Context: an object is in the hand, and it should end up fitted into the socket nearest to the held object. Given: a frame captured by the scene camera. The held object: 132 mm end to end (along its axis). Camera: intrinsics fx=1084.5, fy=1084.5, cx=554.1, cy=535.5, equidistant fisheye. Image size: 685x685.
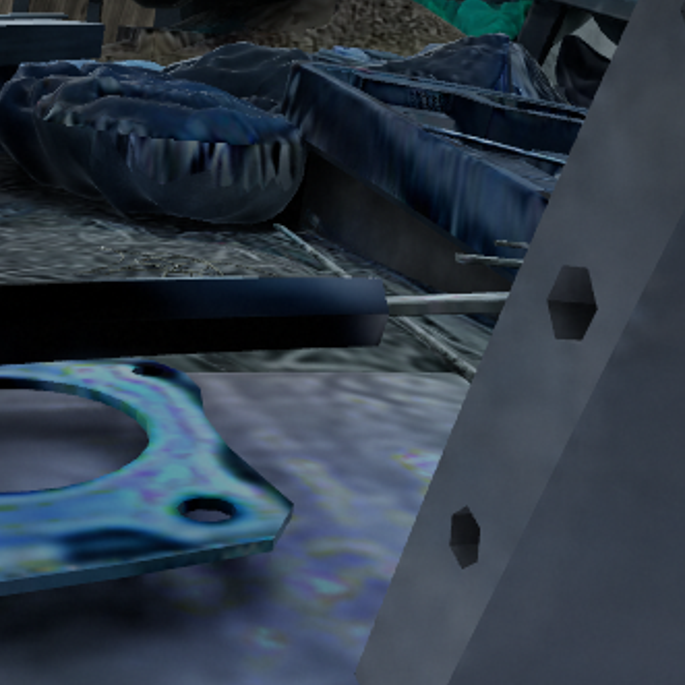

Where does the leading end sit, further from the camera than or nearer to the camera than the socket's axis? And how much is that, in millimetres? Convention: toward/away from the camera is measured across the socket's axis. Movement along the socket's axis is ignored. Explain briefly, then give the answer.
Leading end at [370, 310], socket at [571, 304]
Gap along the axis ≈ 18.0 mm
Pushed straight in, it lands at [564, 322]
Its miss has a component of 5.8 px further from the camera
Scale that way ≈ 6.74 px/mm
Offset = 5.8 / 6.74 = 0.9 mm
Answer: 0.9 mm further

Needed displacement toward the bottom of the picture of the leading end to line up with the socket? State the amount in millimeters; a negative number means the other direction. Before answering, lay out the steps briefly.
Leading end at [370, 310], socket at [571, 304]
Gap along the axis ≈ 18.0 mm
Pushed straight in, it lands at [564, 322]
Its miss has a component of 18.6 px toward the bottom of the picture
Scale that way ≈ 11.72 px/mm
Offset = 18.6 / 11.72 = 1.6 mm
Answer: -1.6

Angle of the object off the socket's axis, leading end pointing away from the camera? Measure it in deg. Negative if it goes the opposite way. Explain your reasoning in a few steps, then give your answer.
If it were straight, the object would be seen about 65° from end-on
It's seen about 62° from end-on
Its tail end leans 65 - 62 = 3° nearer to the camera, so its leading end points further from the camera
Answer: 3

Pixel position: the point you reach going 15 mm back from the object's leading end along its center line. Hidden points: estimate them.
[184, 315]

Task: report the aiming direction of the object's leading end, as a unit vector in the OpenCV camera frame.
[0.79, -0.12, 0.60]

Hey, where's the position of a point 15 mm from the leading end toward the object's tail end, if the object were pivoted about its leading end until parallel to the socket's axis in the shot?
[181, 303]
